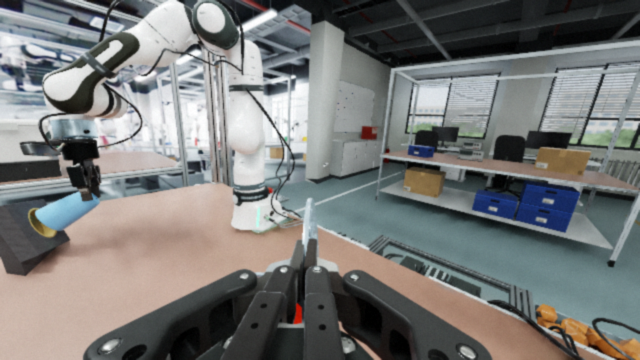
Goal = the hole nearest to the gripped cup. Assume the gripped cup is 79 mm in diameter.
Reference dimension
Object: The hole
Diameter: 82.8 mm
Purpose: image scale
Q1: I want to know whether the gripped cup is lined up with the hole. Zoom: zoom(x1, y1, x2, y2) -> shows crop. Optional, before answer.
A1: zoom(20, 160, 120, 260)
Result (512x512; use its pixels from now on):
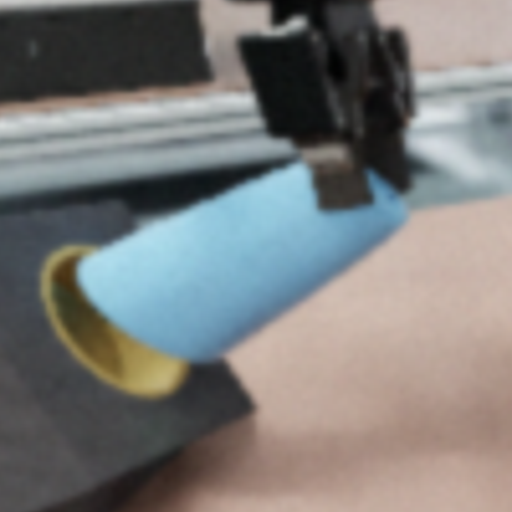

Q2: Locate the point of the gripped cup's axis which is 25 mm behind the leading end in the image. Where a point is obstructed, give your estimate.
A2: (206, 280)

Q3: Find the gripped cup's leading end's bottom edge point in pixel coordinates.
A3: (217, 360)

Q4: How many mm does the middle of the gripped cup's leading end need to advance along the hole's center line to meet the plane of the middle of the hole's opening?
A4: 11.5 mm

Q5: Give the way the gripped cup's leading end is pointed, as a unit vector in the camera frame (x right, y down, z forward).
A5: [-0.71, 0.59, -0.38]

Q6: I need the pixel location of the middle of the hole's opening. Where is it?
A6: (119, 321)

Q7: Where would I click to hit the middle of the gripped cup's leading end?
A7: (154, 309)

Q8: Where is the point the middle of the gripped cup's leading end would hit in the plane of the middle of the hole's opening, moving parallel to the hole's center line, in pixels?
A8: (127, 319)

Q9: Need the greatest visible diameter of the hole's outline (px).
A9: 164

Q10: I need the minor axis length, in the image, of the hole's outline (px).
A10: 94

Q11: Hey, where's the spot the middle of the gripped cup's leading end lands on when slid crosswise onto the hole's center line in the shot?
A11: (147, 311)

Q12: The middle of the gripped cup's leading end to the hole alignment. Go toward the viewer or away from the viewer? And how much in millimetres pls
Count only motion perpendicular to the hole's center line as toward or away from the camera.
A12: Can't tell exactly from this view: somewhere between 10.0 mm toward and 8.0 mm away. A closer look or another angle would help.

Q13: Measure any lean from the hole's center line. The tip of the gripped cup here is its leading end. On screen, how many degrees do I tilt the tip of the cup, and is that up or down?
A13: 13°, up

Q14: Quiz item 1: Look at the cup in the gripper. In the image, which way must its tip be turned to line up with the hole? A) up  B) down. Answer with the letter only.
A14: A
